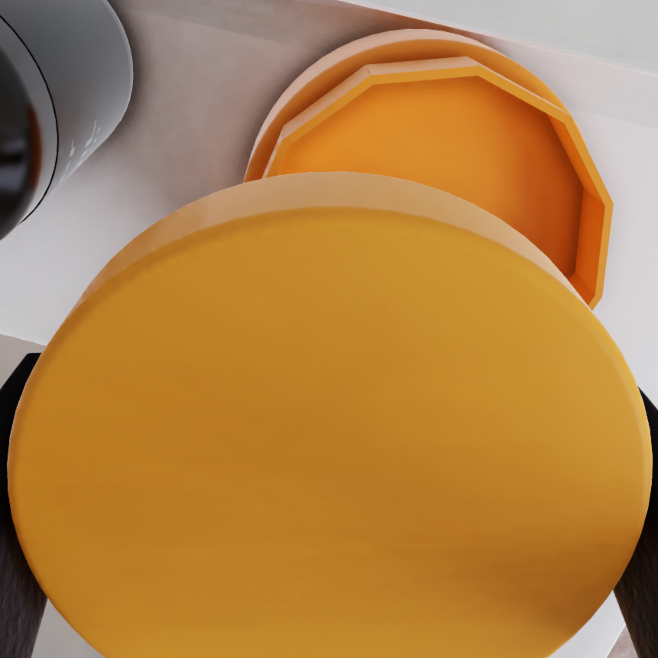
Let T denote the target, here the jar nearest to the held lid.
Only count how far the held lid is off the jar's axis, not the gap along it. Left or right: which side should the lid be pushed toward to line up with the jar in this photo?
right
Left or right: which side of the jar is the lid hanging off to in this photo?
left
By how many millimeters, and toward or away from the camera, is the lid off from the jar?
4.4 mm away from the camera.
